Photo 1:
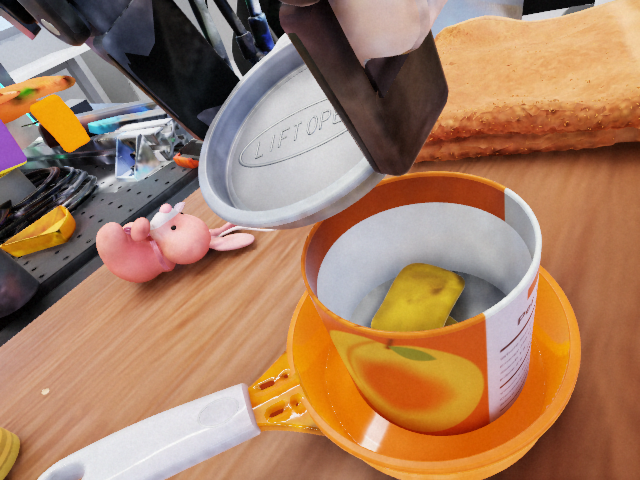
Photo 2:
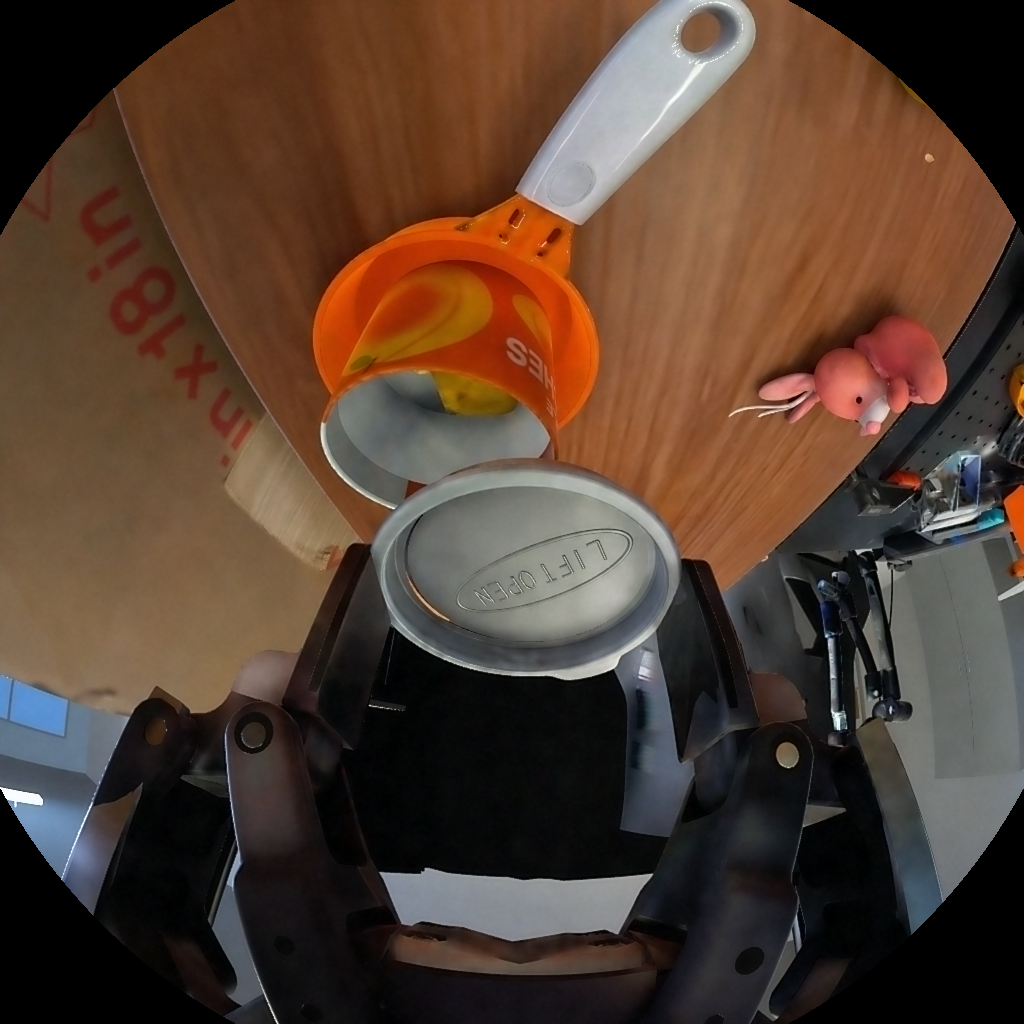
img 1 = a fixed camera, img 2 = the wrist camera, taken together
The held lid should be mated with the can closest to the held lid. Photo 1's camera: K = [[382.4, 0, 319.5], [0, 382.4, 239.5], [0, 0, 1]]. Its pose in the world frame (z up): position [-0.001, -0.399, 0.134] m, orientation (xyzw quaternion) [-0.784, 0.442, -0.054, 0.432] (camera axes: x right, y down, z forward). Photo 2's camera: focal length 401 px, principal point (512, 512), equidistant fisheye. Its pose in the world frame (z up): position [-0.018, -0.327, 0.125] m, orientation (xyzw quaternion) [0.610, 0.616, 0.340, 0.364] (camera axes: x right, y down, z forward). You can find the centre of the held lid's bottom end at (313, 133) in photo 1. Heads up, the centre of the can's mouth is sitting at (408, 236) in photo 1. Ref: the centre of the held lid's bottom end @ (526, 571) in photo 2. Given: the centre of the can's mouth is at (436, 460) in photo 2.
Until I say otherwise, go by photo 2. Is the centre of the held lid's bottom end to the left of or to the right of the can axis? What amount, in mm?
24 mm right

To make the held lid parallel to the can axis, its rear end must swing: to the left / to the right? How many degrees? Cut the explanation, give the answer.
3.4 degrees right

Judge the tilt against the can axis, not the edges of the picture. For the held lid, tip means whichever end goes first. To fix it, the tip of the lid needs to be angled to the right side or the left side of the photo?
It needs to be angled to the left side.

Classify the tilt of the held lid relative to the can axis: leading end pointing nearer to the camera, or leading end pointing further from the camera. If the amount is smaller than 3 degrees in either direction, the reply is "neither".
Further

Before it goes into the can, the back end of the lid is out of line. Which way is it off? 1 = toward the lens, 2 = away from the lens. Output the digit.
1
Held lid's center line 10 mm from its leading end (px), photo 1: (293, 106)
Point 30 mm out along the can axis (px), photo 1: (388, 141)
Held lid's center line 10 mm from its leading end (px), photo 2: (525, 606)
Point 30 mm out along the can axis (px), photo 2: (419, 565)
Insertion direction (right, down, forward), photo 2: [0.03, -0.86, 0.50]
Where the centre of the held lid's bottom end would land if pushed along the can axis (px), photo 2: (528, 463)
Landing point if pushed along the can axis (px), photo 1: (342, 217)

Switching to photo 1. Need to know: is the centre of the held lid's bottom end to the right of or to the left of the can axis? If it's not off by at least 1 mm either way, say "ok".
Left

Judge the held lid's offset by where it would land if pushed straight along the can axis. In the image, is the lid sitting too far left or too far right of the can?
Left

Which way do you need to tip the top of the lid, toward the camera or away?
away
